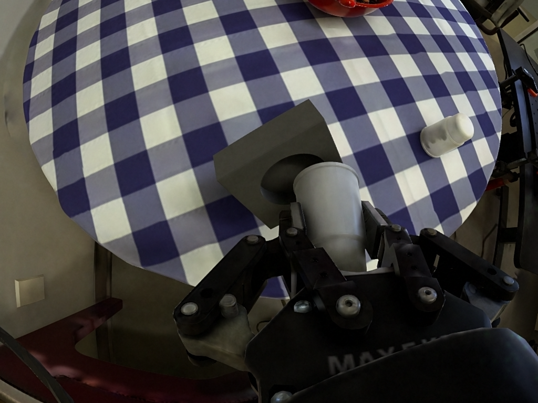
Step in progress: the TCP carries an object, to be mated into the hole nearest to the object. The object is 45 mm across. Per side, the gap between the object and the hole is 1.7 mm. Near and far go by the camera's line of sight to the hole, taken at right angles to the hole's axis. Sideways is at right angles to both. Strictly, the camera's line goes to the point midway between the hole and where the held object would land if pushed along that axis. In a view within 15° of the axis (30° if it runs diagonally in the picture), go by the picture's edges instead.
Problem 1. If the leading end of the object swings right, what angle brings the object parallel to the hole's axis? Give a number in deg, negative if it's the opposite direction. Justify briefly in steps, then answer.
Leading end at (326, 184)
50 mm back along its center line: (335, 252)
If it were straight, that would be at (357, 245)
The difference has a component of 23.5 px left
At about 1.73 px/mm, that's 23.5 / 1.73 = 13.6 mm
Its rear end leans asin(13.6 / 50) = 16° that way, so its leading end points right
Answer: -16
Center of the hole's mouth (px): (294, 181)
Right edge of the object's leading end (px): (358, 176)
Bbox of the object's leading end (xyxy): [293, 161, 358, 203]
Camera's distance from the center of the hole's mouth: 18.0 cm
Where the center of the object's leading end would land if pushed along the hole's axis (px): (321, 175)
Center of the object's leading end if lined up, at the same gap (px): (299, 190)
